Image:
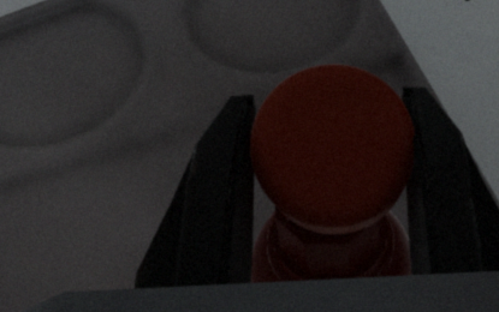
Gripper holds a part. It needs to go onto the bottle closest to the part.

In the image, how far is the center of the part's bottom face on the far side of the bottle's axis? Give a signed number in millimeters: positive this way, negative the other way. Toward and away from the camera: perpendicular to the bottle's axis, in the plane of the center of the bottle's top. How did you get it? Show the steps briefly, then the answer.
Bottom at [334, 159], bottle at [327, 196]
Gap along the axis ≈ 19.7 mm
Pushed straight on, it lands at [337, 207]
Its miss has a component of 11.6 px toward the camera
Scale that way ≈ 3.86 px/mm
Offset = 11.6 / 3.86 = 3.0 mm
Answer: -3.0
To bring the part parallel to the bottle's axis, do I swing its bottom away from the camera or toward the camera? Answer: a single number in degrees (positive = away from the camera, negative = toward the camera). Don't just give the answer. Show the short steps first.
If it were straight, the part would be seen about 33° from end-on
It's seen about 9° from end-on
Its top leans 33 - 9 = 24° toward the camera, so its bottom points away from the camera
Answer: -24
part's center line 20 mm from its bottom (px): [332, 141]
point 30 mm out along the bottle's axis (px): [321, 118]
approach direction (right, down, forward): [0.03, 0.63, 0.78]
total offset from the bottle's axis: 3.7 mm
